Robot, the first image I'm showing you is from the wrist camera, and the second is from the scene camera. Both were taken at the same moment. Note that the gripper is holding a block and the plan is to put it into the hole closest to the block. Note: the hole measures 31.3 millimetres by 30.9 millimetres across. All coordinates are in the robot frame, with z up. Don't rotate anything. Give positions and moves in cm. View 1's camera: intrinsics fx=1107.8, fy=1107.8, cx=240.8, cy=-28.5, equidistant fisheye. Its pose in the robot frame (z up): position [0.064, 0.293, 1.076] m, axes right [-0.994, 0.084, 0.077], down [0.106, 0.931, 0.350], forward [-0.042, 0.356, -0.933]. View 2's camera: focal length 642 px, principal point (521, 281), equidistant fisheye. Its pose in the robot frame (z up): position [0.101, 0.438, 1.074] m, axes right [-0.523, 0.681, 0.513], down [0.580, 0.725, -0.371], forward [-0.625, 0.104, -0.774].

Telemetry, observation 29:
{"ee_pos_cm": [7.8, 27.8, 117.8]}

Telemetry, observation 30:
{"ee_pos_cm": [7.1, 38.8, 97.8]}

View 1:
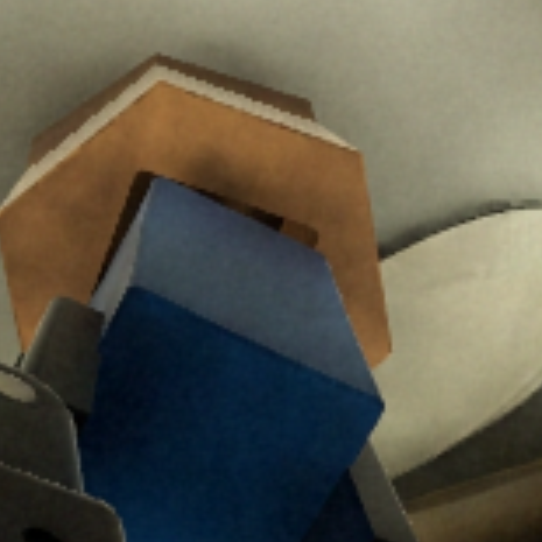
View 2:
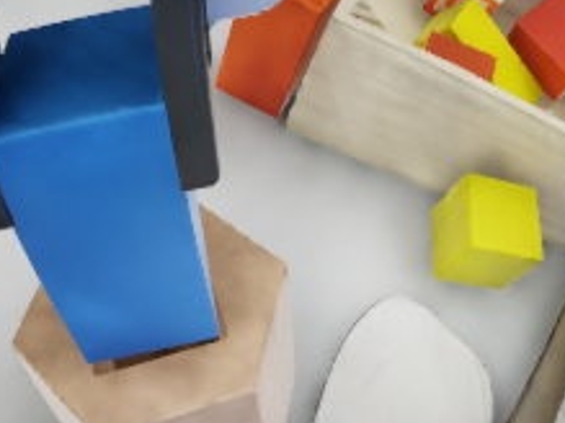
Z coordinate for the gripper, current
97.8 cm
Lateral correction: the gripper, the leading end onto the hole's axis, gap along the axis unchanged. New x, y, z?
[7.1, 38.8, 97.8]
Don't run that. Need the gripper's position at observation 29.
[7.8, 27.8, 117.8]
